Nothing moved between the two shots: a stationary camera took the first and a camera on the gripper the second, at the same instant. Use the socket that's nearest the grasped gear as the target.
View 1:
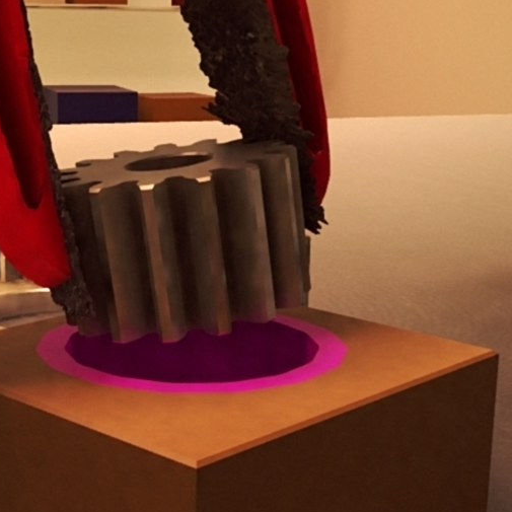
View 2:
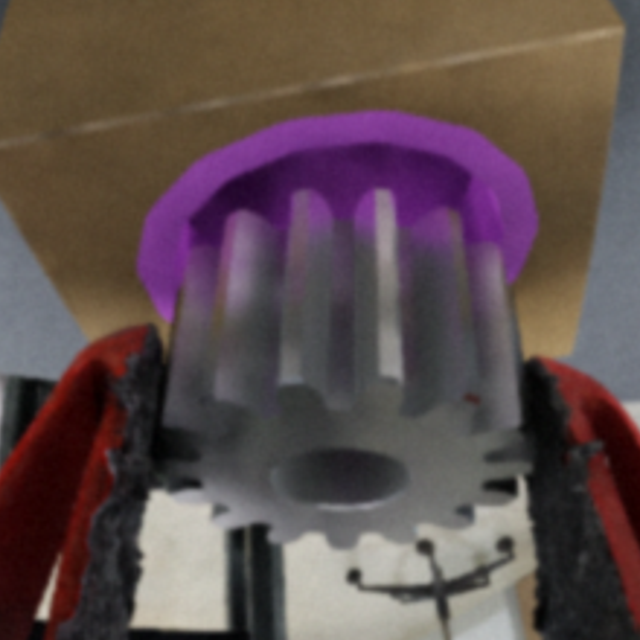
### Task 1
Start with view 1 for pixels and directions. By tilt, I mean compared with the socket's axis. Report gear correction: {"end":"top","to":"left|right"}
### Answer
{"end":"top","to":"right"}

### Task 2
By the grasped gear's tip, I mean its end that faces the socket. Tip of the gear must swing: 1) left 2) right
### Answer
1

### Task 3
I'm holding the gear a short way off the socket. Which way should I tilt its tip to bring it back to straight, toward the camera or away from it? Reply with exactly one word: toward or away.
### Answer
toward

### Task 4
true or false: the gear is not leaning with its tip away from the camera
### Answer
false

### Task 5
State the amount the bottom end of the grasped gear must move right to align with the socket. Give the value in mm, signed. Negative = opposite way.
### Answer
1

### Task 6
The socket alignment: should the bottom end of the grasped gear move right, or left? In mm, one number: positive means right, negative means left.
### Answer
1
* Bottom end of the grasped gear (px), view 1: (188, 303)
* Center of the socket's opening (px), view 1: (192, 344)
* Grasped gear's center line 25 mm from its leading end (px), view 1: (169, 161)
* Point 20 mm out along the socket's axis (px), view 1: (193, 231)
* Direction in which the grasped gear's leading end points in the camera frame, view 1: [0.13, 0.95, 0.28]
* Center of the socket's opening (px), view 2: (341, 261)
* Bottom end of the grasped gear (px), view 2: (345, 304)
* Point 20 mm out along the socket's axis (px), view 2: (361, 393)
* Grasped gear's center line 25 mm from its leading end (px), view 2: (341, 481)
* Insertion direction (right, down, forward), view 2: [-0.06, -0.67, 0.74]
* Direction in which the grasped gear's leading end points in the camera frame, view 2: [0.08, -0.63, 0.77]
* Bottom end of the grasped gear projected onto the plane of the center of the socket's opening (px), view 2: (338, 259)
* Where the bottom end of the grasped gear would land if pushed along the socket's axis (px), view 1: (188, 343)

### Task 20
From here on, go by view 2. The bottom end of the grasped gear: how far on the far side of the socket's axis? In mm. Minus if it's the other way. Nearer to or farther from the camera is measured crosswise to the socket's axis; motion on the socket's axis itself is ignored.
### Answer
-1
